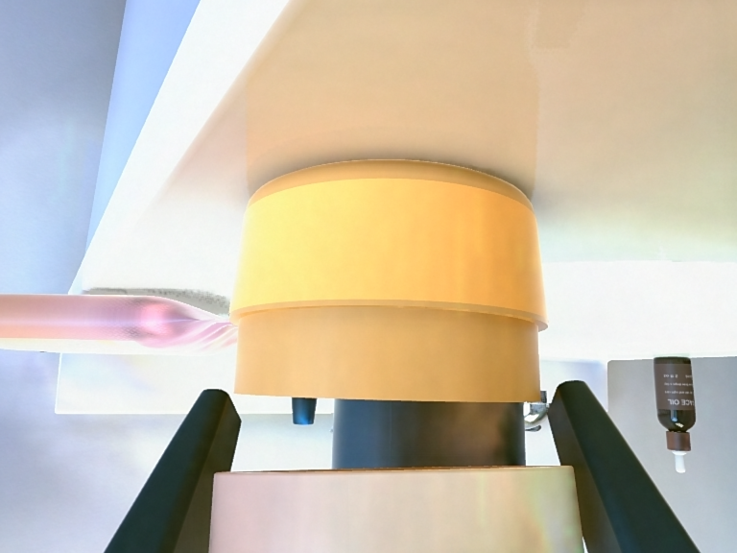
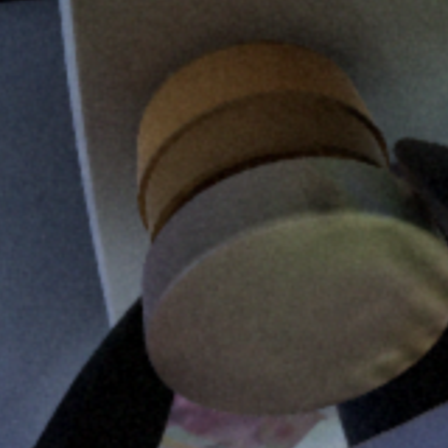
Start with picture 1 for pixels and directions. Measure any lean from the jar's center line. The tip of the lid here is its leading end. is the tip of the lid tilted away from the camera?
yes
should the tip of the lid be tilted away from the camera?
no
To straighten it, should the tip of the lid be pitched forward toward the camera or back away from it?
The tip should be pitched forward toward the camera.
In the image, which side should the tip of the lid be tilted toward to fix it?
Right
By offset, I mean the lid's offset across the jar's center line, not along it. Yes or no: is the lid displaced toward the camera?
Yes
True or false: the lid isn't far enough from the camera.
True
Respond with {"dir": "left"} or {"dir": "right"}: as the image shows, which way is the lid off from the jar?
{"dir": "right"}
